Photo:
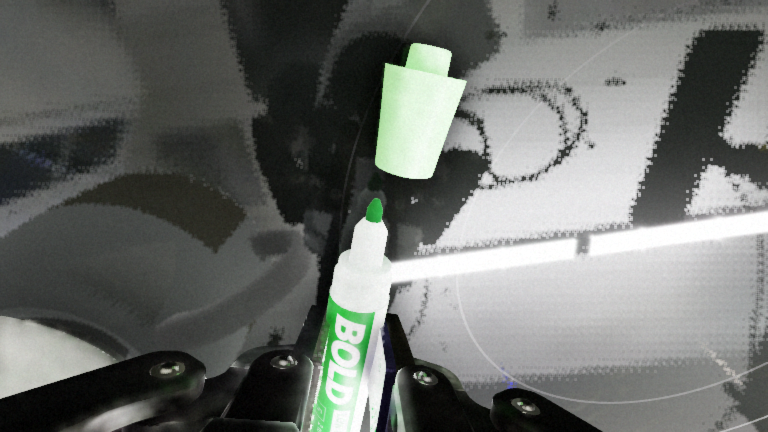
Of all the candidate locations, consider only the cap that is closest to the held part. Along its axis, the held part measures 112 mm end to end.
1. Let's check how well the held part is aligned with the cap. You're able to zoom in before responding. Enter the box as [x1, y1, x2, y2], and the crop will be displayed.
[290, 160, 470, 340]
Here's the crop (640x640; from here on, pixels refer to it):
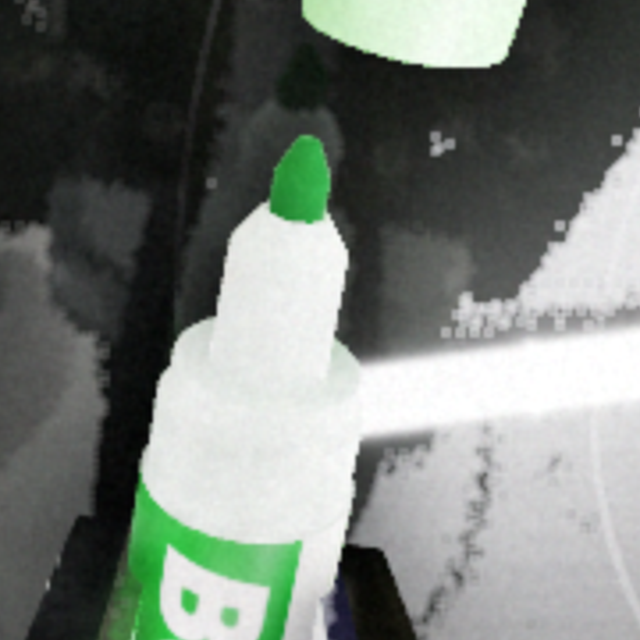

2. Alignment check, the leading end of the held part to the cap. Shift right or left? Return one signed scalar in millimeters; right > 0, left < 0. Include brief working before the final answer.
Leading end at [309, 138], cap at [404, 28]
Gap along the axis ≈ 9.1 mm
Pushed straight in, it lands at [333, 21]
Its miss has a component of 71.4 px left
Scale that way ≈ 13.91 px/mm
Offset = 71.4 / 13.91 = 5.1 mm
=> 5.1

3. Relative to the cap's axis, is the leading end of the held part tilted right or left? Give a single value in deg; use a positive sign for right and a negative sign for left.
-1

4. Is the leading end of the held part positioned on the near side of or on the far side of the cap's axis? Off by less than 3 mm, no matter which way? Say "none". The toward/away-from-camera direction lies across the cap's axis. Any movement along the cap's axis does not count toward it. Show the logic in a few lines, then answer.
Leading end at [309, 138], cap at [404, 28]
Gap along the axis ≈ 9.1 mm
Pushed straight in, it lands at [333, 21]
Its miss has a component of 8.2 px to the near side
Scale that way ≈ 3.95 px/mm
Offset = 8.2 / 3.95 = 2.1 mm
=> none

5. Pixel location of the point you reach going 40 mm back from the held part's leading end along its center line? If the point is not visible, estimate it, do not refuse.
[231, 567]

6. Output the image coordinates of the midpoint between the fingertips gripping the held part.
[213, 637]

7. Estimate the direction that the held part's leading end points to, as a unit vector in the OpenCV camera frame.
[0.18, -0.91, -0.36]

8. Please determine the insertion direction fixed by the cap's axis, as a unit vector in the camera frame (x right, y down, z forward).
[0.19, -0.88, -0.42]
